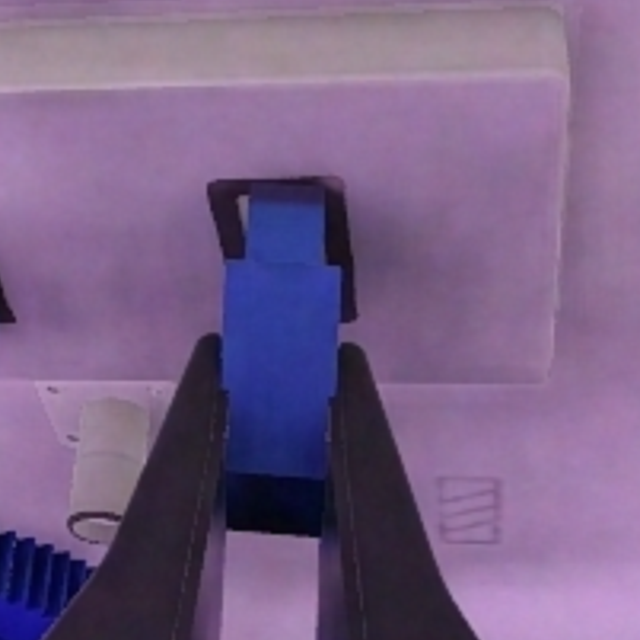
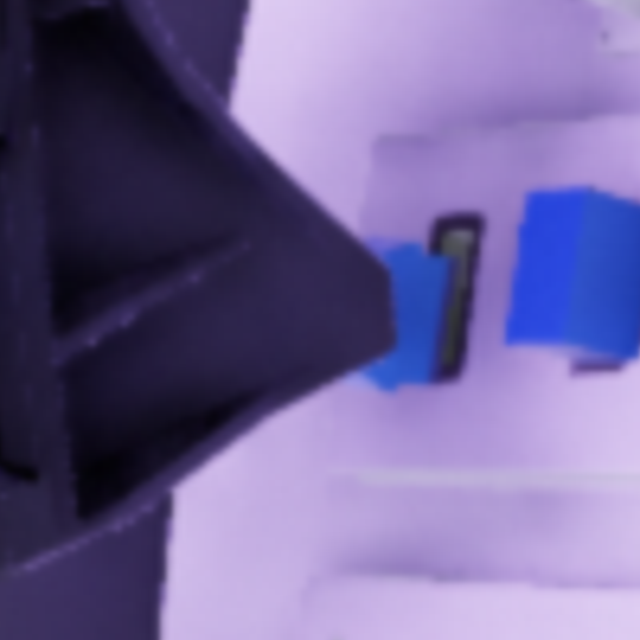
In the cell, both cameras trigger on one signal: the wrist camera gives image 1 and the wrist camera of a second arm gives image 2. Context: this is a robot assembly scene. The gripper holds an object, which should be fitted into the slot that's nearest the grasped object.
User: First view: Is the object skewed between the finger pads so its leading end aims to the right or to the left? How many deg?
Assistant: 1° right

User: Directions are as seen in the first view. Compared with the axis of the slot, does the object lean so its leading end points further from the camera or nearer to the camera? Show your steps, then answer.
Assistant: Leading end at [284, 248]
20 mm back along its center line: [275, 439]
If it were straight, that would be at [275, 447]
The difference has a component of 7.1 px nearer to the camera
At about 5.55 px/mm, that's 7.1 / 5.55 = 1.3 mm
Its back end leans asin(1.3 / 20) = 4° that way, so its leading end points further from the camera
Final answer: Further

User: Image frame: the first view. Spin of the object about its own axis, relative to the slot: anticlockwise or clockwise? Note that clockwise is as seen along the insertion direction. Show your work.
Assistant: Across its leading end, its midline runs from [248, 246] to [320, 250]
Matched to the slot, that would run from [249, 248] to [320, 248]
So it's rolled about 7° clockwise
Final answer: Clockwise

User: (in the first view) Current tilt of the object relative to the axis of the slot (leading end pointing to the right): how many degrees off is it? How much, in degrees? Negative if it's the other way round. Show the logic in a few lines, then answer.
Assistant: Leading end at [284, 248]
20 mm back along its center line: [275, 439]
If it were straight, that would be at [275, 447]
The difference has a component of 0.7 px to the left
At about 11.99 px/mm, that's 0.7 / 11.99 = 0.1 mm
Its back end leans asin(0.1 / 20) = 0° that way
Final answer: 0

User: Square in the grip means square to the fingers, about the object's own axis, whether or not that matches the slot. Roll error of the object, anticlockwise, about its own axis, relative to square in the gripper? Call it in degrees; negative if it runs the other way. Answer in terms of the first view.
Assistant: 0

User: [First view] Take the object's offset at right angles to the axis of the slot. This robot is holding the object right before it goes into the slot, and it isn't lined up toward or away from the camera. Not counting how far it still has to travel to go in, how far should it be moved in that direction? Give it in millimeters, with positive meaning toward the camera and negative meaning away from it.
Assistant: -3.6 mm
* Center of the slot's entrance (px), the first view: [286, 255]
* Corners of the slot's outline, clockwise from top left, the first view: [235, 195], [318, 194], [333, 310], [258, 310]
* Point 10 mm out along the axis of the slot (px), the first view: [282, 348]
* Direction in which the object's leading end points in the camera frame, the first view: [0.12, -0.72, 0.68]
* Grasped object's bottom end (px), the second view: [435, 320]
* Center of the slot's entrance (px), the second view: [446, 297]
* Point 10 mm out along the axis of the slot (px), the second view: [400, 286]
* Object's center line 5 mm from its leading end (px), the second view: [411, 317]
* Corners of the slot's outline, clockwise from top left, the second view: [440, 231], [473, 229], [453, 364], [421, 365]
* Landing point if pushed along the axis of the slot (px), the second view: [442, 322]
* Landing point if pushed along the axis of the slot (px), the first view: [285, 234]

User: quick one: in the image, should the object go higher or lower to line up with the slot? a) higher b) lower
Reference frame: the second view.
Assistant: a

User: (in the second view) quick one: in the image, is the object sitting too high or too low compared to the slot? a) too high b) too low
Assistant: b
